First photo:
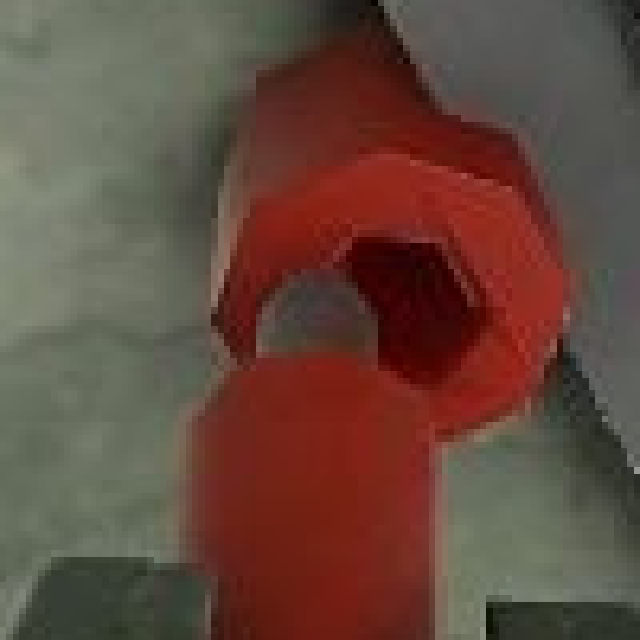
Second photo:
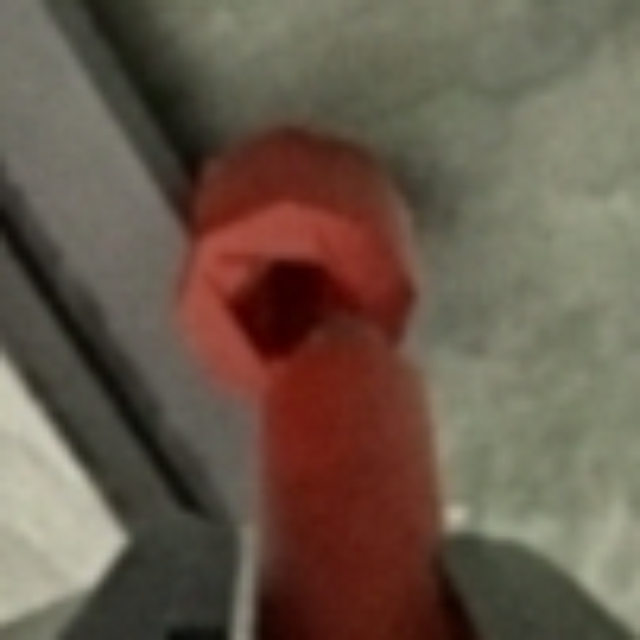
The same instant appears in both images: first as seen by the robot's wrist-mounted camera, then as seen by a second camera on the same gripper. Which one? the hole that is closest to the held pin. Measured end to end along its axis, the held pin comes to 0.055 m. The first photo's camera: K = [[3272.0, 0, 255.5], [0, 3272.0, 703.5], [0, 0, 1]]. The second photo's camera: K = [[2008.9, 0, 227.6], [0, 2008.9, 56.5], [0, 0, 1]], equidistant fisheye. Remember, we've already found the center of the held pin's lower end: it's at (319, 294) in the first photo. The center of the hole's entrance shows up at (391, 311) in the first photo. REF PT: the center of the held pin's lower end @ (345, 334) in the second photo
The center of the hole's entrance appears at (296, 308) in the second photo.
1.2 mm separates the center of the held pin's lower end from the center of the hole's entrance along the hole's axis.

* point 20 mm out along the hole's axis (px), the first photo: (393, 528)
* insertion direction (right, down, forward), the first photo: [0.03, -0.62, 0.79]
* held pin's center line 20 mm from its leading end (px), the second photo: (350, 455)
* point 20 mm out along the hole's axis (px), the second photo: (294, 443)
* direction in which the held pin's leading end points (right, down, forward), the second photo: [0.03, -0.29, 0.96]
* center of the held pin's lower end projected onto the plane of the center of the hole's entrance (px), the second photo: (344, 327)
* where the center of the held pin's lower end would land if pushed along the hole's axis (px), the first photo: (319, 283)
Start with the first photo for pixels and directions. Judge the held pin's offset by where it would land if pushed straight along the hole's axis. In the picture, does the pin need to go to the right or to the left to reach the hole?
It needs to go to the right.
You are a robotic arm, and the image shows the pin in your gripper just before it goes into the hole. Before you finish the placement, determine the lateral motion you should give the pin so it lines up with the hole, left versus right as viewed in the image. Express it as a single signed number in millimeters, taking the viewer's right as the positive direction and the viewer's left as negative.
+4 mm
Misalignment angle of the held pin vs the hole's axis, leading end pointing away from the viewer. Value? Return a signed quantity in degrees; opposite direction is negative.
-4
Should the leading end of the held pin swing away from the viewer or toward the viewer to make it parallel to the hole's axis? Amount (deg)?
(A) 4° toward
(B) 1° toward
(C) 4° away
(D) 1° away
C
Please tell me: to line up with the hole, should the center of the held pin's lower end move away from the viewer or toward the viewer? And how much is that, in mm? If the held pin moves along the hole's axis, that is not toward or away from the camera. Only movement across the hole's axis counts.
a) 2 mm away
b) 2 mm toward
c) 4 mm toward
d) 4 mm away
a
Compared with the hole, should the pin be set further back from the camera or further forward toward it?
Further back
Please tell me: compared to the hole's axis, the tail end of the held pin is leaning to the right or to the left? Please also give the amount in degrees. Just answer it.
0°
